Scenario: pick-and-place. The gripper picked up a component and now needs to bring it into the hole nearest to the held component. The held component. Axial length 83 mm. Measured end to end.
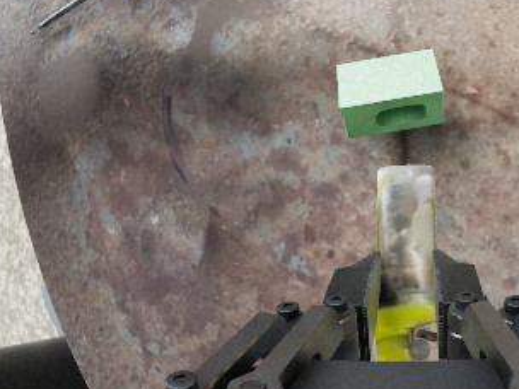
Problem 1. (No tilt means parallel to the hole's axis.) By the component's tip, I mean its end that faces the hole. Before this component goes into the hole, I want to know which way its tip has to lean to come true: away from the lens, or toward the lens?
Away from the lens
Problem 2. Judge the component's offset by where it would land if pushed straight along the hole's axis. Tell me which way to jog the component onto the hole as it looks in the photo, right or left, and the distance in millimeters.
Right, 2.5 millimeters
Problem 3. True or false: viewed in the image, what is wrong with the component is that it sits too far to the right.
False
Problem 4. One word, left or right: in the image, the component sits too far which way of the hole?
left
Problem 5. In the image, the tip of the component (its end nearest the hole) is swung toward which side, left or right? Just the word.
right
